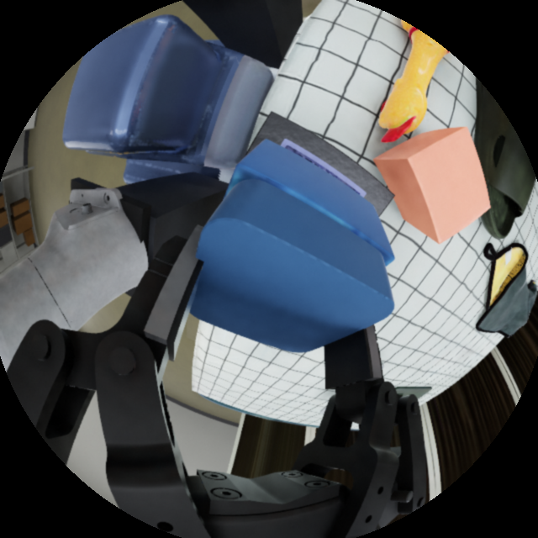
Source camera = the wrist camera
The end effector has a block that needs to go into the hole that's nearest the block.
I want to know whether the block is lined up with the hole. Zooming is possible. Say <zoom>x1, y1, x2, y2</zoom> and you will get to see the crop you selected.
<zoom>160, 120, 430, 390</zoom>
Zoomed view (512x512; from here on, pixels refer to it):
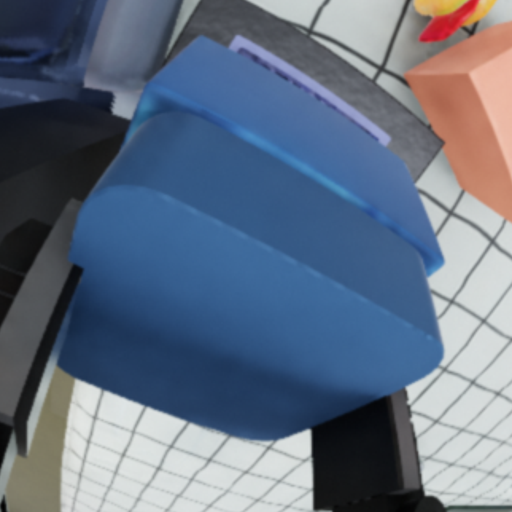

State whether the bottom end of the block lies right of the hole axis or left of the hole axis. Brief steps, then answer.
Leading end at [251, 183], hole at [268, 157]
Gap along the axis ≈ 45.3 mm
Pushed straight in, it lands at [257, 155]
Its miss has a component of 11.7 px left
Scale that way ≈ 2.53 px/mm
Offset = 11.7 / 2.53 = 4.6 mm
=> left

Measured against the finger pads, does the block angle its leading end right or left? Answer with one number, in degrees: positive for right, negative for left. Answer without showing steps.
+5

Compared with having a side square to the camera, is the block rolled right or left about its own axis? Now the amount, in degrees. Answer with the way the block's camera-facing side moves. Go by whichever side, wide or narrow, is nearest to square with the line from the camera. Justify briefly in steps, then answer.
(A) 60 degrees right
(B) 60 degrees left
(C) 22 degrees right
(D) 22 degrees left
Across its leading end, its midline runs from [152, 133] to [337, 232]
Square to the camera, that would run from [146, 167] to [356, 204]
So it's rolled about 22° right
=> C

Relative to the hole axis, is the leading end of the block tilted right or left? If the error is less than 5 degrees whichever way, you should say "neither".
neither

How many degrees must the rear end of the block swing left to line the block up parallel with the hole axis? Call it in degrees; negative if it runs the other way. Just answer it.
-2

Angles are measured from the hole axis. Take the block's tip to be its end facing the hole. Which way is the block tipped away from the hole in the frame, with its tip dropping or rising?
rising

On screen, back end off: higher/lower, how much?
Lower, 19°
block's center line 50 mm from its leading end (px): [225, 333]
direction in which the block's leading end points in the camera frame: [0.18, -0.74, 0.65]
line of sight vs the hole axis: 10 degrees
